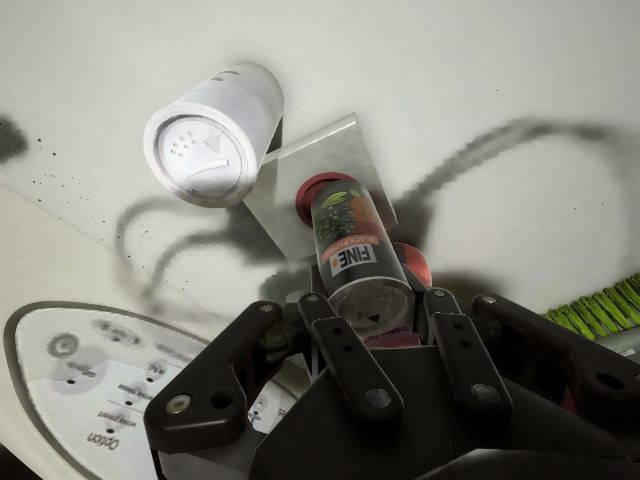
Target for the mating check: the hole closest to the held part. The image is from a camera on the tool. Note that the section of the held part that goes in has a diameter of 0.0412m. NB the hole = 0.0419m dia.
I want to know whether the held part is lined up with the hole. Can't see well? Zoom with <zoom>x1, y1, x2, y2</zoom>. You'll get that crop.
<zoom>270, 140, 480, 350</zoom>
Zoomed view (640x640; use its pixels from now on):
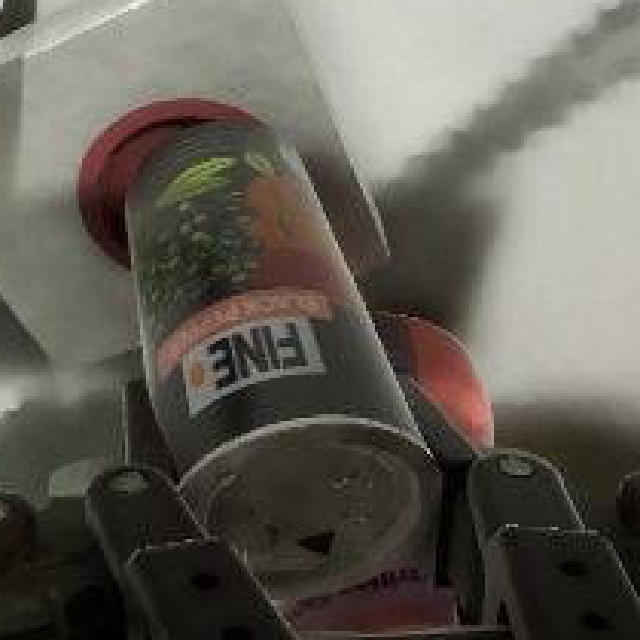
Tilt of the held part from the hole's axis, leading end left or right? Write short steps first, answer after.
Leading end at (216, 203)
50 mm back along its center line: (258, 354)
If it were straight, that would be at (218, 358)
The difference has a component of 39.6 px right
At about 5.54 px/mm, that's 39.6 / 5.54 = 7.1 mm
Its rear end leans asin(7.1 / 50) = 8° that way, so its leading end points left
Answer: left
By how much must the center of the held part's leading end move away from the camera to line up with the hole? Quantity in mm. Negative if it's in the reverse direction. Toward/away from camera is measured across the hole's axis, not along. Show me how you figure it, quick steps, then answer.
Leading end at (216, 203), hole at (187, 198)
Gap along the axis ≈ 4.6 mm
Pushed straight in, it lands at (216, 192)
Its miss has a component of 7.0 px toward the camera
Scale that way ≈ 3.69 px/mm
Offset = 7.0 / 3.69 = 1.9 mm
Answer: 1.9
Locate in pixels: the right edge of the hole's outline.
(279, 199)
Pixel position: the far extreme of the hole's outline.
(187, 270)
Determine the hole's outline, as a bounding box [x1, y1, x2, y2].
[96, 117, 279, 270]
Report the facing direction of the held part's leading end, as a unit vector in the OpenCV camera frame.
[-0.09, -0.63, 0.77]
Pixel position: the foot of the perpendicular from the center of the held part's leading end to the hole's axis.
(187, 210)
